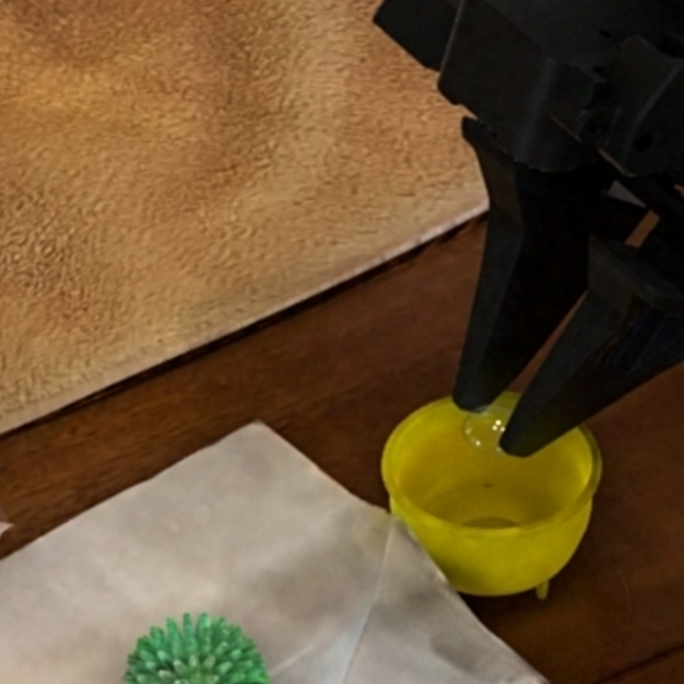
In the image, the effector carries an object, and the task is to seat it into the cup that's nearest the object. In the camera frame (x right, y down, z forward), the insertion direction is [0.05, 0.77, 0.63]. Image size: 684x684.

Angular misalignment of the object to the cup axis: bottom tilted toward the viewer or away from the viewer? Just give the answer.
Toward
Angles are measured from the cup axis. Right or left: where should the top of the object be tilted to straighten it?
left
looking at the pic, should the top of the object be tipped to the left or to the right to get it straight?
left
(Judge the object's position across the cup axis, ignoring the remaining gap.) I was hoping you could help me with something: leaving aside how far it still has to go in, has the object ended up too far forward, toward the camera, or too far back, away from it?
back
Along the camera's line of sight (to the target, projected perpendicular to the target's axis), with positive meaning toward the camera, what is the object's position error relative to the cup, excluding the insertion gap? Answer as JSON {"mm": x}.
{"mm": -4}
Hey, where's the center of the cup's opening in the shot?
(491, 460)
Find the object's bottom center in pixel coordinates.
(494, 439)
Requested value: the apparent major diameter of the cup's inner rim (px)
200 px
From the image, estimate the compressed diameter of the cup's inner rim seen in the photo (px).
132 px
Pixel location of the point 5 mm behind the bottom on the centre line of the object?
(496, 425)
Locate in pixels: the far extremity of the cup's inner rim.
(490, 394)
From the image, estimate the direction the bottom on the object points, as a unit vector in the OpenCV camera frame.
[-0.08, 0.84, 0.54]
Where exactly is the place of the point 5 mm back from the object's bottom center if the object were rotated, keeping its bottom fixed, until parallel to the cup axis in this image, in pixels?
(494, 426)
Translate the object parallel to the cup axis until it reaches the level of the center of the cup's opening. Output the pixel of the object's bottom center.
(494, 450)
